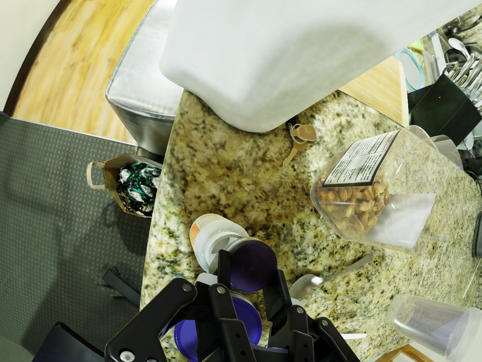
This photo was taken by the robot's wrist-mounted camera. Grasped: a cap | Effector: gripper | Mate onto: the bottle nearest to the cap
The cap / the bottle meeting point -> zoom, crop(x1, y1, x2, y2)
crop(200, 210, 310, 320)
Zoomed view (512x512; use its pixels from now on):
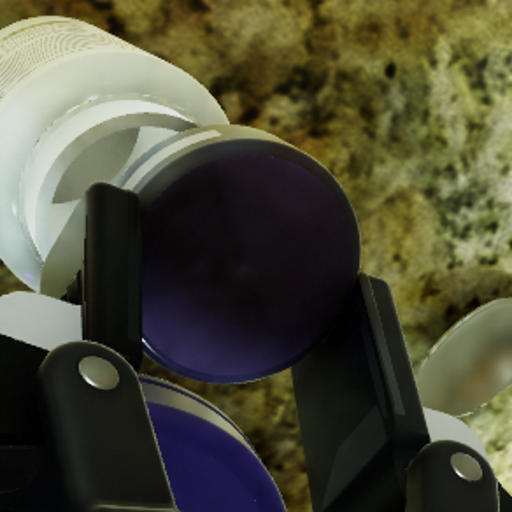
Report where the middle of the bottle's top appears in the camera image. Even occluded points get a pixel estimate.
(143, 218)
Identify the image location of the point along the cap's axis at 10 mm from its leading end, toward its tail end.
(234, 259)
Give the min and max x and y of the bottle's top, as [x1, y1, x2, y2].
[36, 114, 245, 317]
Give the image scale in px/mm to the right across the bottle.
5.9
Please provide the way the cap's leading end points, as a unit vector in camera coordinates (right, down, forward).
[-0.25, 0.05, 0.97]
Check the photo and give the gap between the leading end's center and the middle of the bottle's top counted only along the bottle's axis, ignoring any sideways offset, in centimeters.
0.57
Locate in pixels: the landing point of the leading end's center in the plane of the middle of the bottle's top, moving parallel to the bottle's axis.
(206, 232)
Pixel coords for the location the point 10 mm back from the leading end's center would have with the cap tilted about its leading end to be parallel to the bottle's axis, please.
(235, 259)
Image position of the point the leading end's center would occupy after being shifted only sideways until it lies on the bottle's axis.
(151, 227)
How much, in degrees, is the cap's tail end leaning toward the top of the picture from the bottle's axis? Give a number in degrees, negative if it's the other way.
+0.2
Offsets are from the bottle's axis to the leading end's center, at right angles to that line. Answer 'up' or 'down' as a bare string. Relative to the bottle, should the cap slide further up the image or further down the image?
up
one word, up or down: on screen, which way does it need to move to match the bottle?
up
